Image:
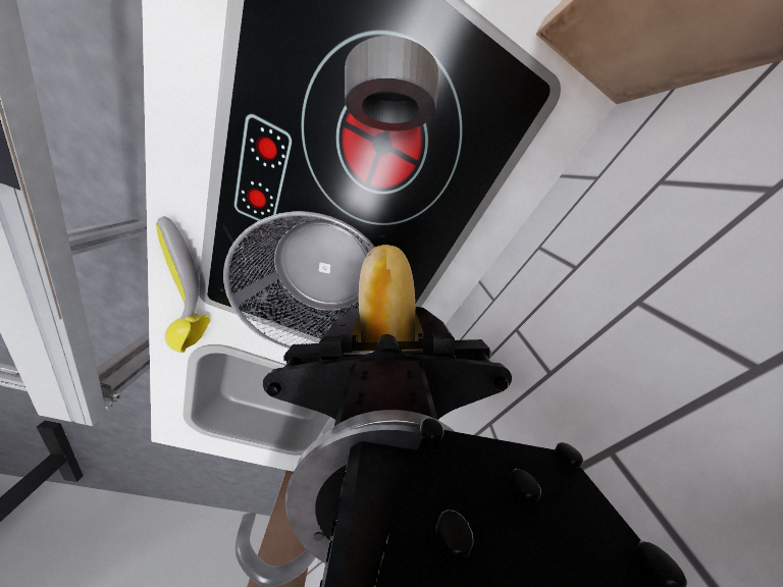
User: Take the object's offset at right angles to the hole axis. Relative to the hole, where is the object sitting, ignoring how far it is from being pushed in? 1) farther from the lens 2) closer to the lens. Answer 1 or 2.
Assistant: 1
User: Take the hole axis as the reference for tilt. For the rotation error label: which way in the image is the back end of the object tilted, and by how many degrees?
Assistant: Right, 4°
